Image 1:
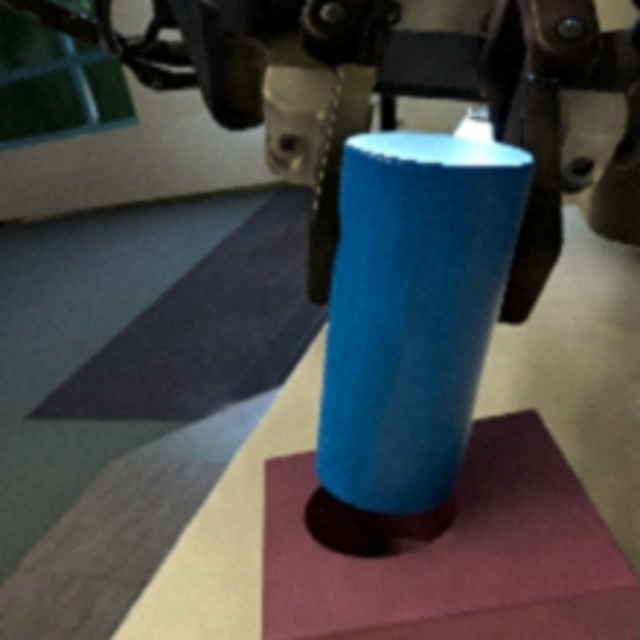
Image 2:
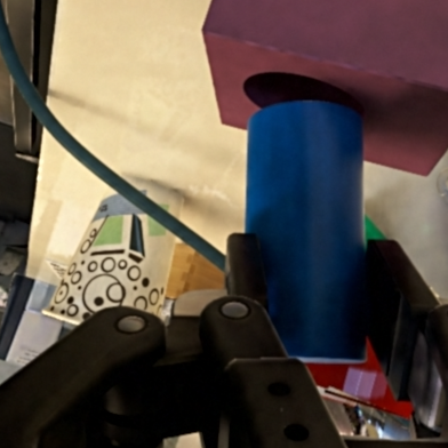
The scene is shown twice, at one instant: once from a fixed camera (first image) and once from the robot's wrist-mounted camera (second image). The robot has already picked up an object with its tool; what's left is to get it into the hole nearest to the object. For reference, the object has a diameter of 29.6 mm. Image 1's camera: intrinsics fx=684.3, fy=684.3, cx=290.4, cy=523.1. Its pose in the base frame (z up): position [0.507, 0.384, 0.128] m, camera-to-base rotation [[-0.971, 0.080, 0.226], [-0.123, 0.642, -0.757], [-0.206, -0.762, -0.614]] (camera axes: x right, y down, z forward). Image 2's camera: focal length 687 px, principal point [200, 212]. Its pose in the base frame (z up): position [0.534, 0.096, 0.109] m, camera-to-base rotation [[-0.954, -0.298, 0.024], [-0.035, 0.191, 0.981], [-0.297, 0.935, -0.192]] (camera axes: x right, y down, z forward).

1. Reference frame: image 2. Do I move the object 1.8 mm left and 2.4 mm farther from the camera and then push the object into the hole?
No. Swing the object's tail end 15 degrees left, pivoting on its leading end. Then make that move, and slide it straight in.
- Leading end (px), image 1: [385, 473]
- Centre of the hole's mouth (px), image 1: [380, 504]
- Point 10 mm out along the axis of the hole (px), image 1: [374, 466]
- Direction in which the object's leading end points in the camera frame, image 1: [-0.06, 0.79, 0.61]
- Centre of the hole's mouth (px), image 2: [303, 102]
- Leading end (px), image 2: [304, 122]
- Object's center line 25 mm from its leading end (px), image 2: [304, 215]
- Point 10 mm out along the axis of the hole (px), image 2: [292, 136]
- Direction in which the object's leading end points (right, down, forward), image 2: [0.04, -0.97, 0.24]
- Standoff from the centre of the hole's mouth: 6.2 mm
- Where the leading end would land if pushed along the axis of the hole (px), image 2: [310, 101]
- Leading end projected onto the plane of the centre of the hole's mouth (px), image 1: [388, 496]
